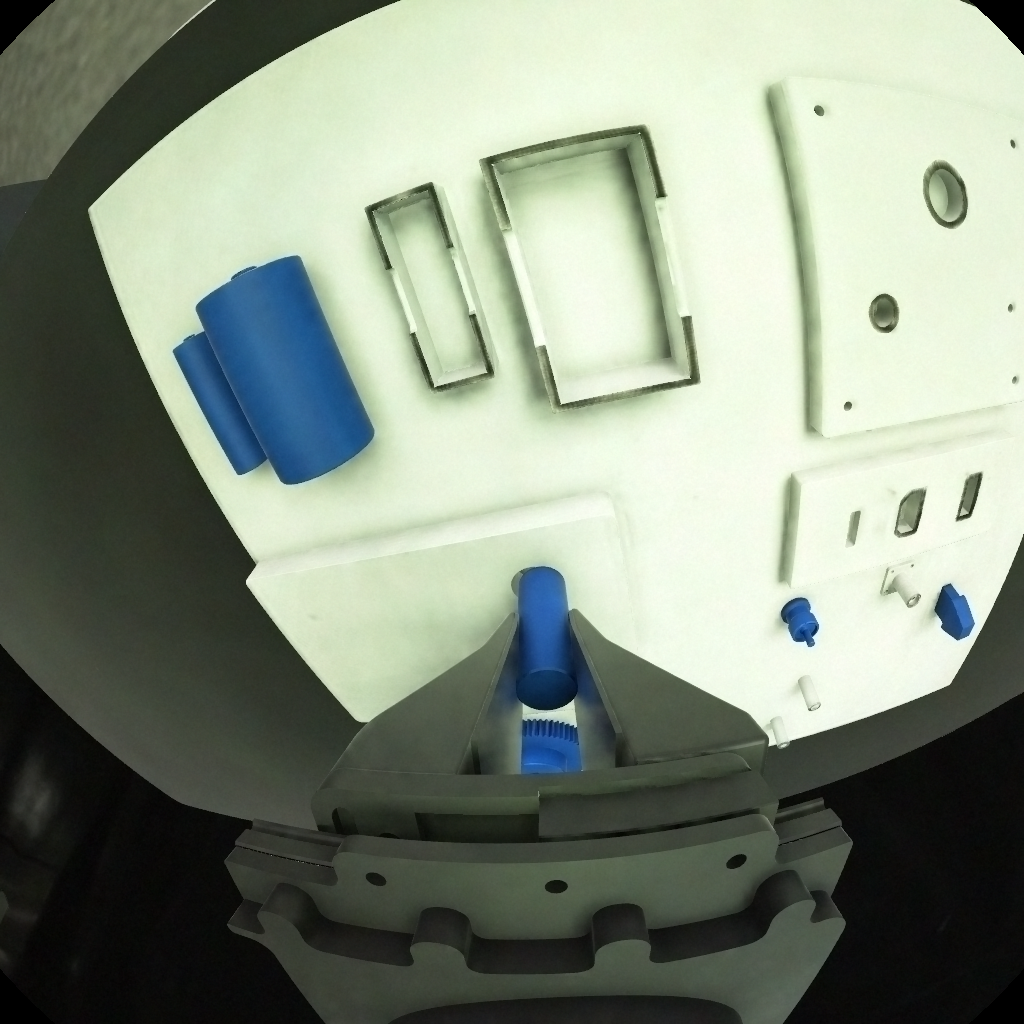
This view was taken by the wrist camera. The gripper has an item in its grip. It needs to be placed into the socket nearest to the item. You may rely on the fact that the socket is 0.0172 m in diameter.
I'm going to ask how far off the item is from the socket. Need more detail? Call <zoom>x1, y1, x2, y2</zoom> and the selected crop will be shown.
<zoom>420, 540, 660, 780</zoom>
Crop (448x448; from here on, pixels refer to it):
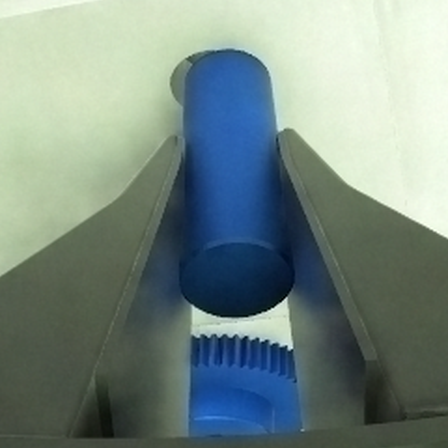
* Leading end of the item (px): (227, 85)
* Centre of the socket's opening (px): (216, 86)
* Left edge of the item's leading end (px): (184, 84)
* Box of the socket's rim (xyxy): [170, 51, 263, 118]
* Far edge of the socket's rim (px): (215, 119)
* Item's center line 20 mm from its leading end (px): (231, 152)
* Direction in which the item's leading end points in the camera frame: [0.03, -0.40, 0.92]
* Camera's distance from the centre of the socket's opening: 16.4 cm
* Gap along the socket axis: 4.2 mm
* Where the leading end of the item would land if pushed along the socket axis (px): (228, 69)
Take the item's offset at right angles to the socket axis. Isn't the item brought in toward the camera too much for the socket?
Yes
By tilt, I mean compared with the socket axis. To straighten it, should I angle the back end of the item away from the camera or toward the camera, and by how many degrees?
Away from the camera, 10.3 degrees
